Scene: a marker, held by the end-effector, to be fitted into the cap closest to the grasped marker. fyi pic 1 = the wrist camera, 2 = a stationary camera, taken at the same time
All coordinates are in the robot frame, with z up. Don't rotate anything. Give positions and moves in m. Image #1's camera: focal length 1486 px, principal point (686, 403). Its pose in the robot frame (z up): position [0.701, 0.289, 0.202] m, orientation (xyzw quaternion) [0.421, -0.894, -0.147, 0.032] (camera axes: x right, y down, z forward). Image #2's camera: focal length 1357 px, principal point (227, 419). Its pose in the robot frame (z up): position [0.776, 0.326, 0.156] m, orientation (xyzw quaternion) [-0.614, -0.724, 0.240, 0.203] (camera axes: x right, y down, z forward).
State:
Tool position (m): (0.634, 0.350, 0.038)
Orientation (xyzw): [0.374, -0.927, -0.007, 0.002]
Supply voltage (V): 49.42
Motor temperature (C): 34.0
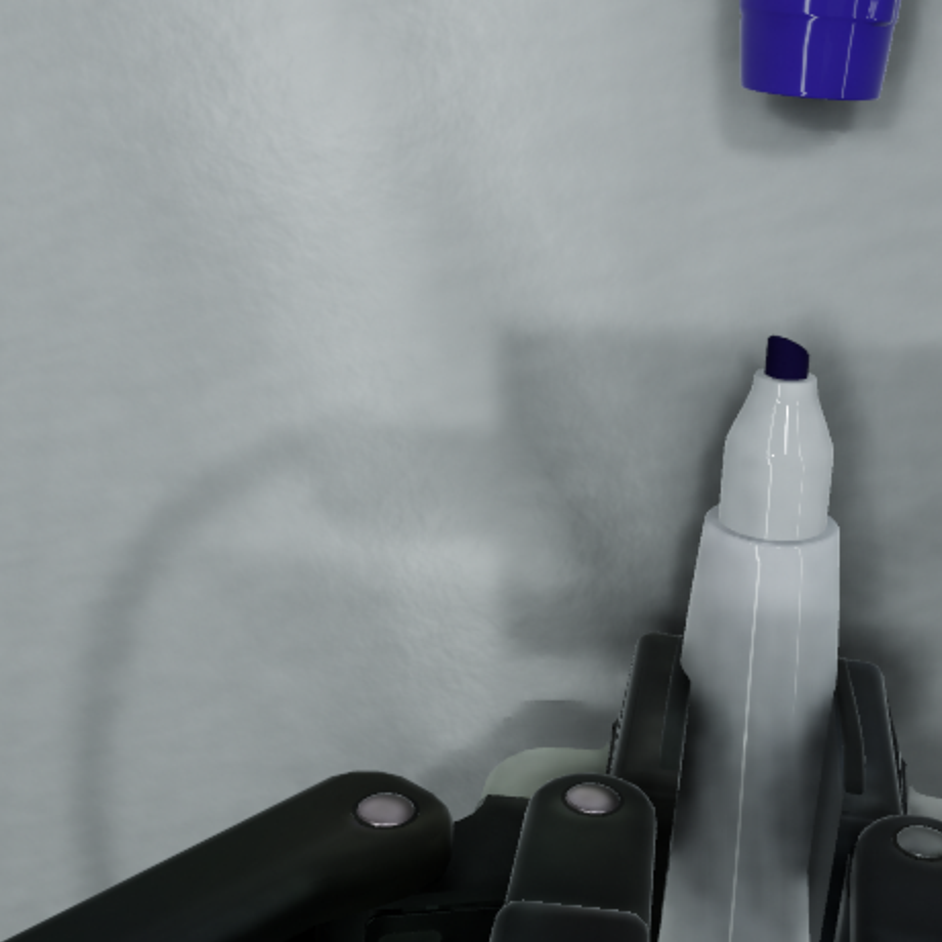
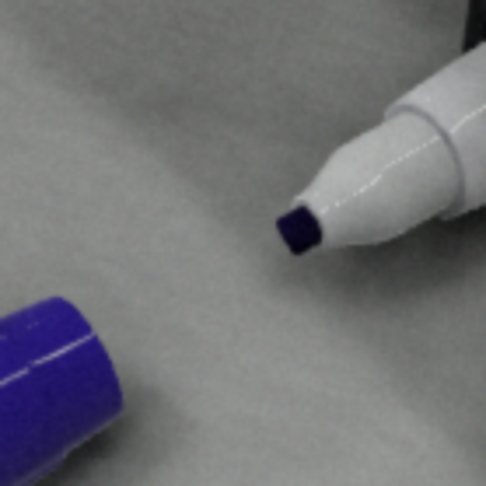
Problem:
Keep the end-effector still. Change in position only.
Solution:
(0.000, 0.000, 0.000)
